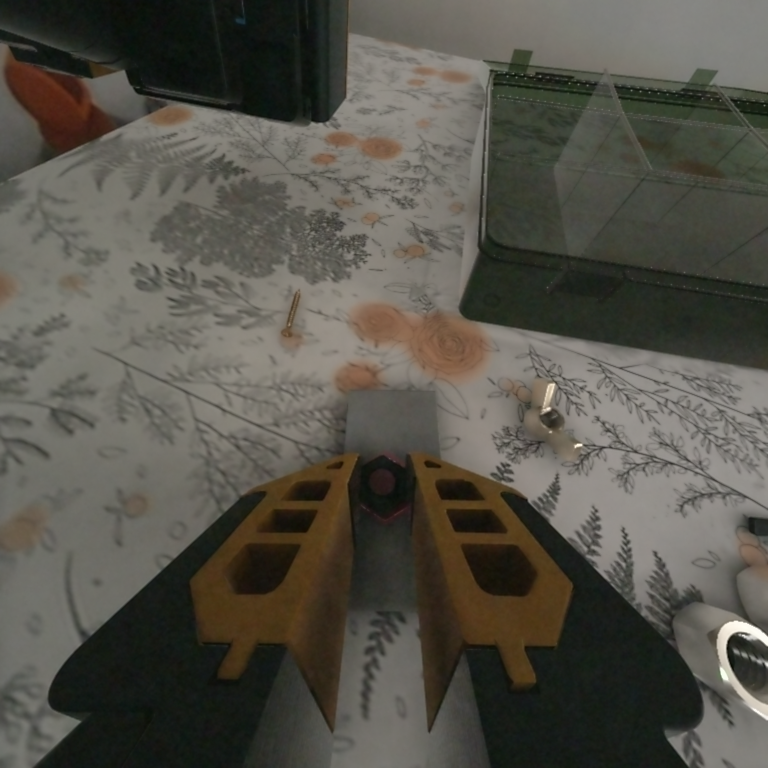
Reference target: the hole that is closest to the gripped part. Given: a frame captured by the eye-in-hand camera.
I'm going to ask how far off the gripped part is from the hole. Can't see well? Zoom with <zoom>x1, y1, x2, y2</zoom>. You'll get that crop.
<zoom>310, 410, 450, 550</zoom>
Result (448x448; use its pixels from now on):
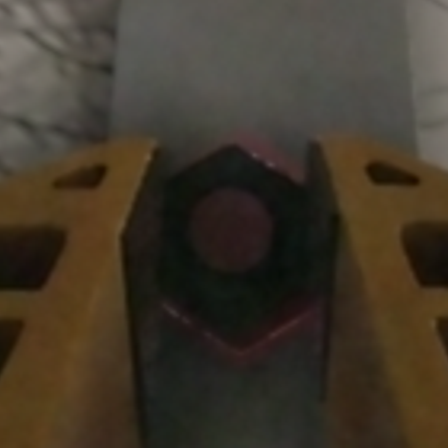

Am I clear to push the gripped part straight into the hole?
No. Swing the gripped part's tail end 2° right and 10° up in the image, pivoting on its lower end. Move the gripped part 1.8 mm down in the image. Then push it straight in.
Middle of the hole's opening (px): [241, 245]
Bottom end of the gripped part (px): [231, 227]
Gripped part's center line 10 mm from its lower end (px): [230, 236]
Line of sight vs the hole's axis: 4°
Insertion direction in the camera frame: [-0.03, 0.42, 0.90]

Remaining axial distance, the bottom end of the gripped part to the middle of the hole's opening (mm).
Hard to tell when looking along the axis: about 1 to 13 mm. A look from the side would settle it.
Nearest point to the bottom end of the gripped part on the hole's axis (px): [243, 242]
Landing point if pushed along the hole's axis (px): [231, 229]
